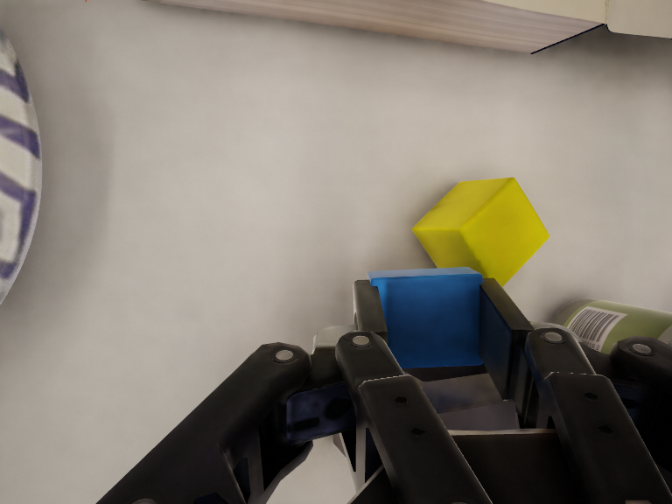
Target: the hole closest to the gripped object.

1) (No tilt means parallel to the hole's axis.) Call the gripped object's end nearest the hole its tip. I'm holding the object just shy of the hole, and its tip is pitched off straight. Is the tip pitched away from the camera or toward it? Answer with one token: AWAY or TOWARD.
AWAY
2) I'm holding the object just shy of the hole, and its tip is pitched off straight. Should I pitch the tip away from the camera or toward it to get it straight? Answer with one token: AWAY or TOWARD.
TOWARD
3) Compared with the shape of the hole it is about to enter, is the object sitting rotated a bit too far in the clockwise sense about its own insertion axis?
Yes
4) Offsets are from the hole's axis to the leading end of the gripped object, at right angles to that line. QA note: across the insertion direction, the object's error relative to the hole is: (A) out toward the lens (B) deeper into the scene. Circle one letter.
A
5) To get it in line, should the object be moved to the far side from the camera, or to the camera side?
To the far side from the camera, 24.8 mm.
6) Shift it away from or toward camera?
Away
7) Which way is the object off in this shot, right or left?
It's off to the left.
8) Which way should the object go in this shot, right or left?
It should go right.
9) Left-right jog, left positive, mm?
-11.1 mm
